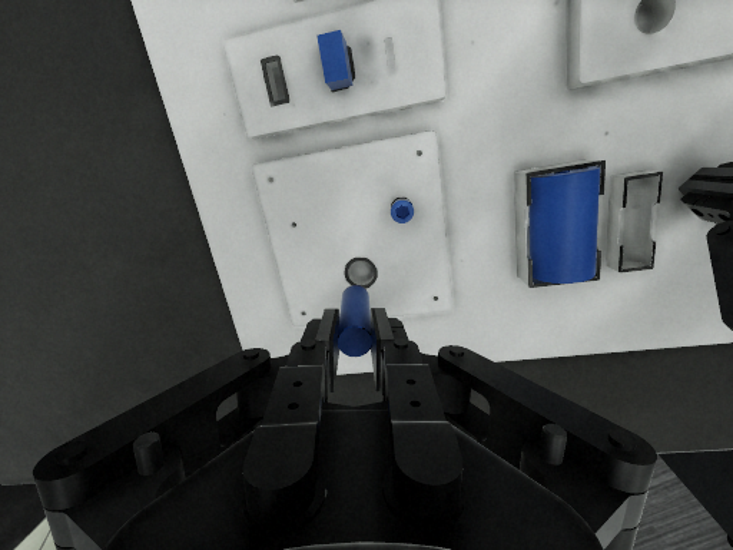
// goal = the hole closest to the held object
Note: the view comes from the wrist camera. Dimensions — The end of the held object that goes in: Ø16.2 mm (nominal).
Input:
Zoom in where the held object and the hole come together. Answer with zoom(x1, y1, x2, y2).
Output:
zoom(260, 200, 410, 350)
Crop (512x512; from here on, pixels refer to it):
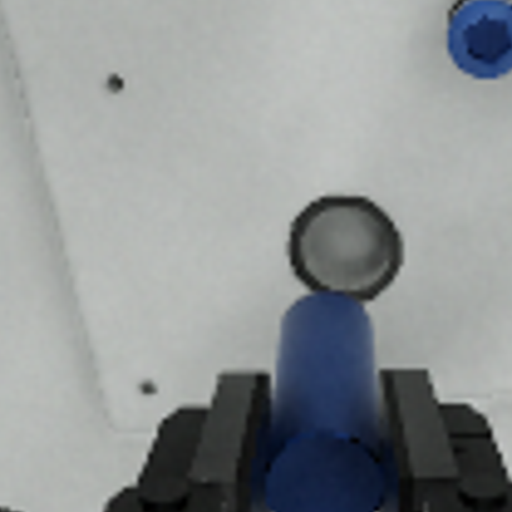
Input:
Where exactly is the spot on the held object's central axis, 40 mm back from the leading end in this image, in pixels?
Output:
[324, 447]
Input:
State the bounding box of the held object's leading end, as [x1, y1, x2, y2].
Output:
[279, 289, 373, 376]
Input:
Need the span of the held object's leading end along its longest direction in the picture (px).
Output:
95 px
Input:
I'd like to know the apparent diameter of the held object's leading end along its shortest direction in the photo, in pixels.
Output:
87 px
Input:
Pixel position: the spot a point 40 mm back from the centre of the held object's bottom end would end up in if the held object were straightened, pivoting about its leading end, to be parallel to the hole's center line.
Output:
[286, 444]
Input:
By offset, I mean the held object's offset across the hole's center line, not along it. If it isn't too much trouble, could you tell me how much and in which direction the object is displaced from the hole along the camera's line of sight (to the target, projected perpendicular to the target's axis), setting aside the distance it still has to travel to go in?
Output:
6.5 mm away from the camera
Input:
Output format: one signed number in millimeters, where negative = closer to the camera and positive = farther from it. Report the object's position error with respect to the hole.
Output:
6.5
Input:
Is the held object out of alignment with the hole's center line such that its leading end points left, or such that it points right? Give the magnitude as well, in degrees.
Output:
left, 7.3 degrees
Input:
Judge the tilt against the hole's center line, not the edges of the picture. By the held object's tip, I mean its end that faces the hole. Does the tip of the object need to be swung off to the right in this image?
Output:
Yes.
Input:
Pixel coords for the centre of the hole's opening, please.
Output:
[345, 250]
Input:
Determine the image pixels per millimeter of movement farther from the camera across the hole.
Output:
5.0
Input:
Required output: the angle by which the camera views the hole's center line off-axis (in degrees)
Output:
19.8 degrees
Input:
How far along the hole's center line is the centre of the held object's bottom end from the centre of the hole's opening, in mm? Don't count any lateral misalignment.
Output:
Hard to tell at this size: roughly 9 to 32 mm. A closer look would help.
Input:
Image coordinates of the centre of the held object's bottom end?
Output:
[326, 333]
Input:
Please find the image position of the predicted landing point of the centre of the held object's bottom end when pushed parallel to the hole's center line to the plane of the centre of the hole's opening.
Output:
[344, 284]
